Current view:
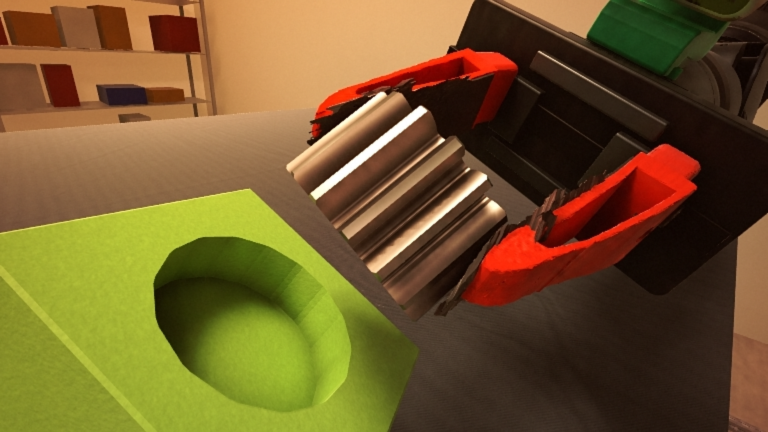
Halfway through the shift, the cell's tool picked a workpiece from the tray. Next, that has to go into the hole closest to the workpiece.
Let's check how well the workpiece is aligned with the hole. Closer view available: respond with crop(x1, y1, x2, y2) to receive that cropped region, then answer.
crop(100, 12, 520, 432)
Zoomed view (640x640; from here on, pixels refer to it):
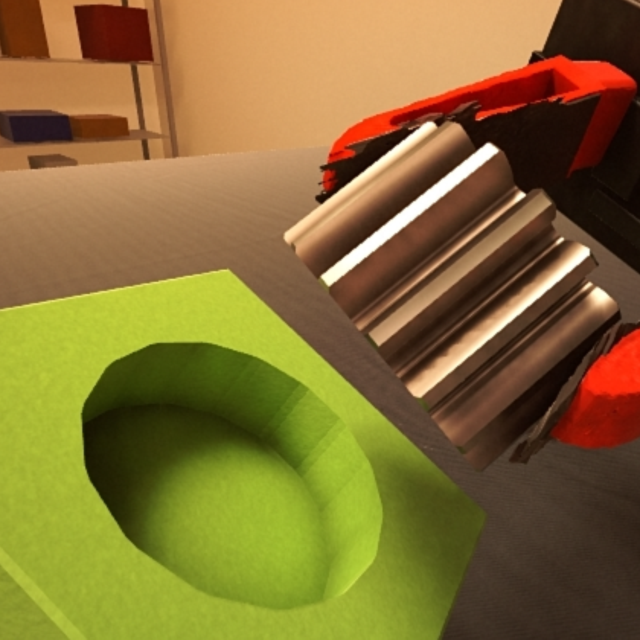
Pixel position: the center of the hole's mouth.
(253, 454)
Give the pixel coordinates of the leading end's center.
(380, 355)
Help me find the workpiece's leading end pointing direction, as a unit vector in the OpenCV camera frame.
[-0.77, 0.63, -0.11]
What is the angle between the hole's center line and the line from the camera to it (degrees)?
51°
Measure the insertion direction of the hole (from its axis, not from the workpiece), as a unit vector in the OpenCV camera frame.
[-0.62, 0.72, 0.32]
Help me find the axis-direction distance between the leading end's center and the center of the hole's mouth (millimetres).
23.9 mm
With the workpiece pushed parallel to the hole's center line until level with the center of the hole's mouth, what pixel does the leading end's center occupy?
(289, 463)
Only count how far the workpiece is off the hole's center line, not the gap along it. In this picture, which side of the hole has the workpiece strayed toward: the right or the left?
It has strayed toward the right.
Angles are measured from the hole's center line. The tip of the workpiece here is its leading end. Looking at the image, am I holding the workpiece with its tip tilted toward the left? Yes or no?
Yes
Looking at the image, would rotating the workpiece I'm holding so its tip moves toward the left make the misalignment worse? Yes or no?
Yes
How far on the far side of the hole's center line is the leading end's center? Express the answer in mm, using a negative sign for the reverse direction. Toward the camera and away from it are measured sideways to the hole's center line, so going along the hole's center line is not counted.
+3.6
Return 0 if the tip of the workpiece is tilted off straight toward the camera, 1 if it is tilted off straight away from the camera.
0
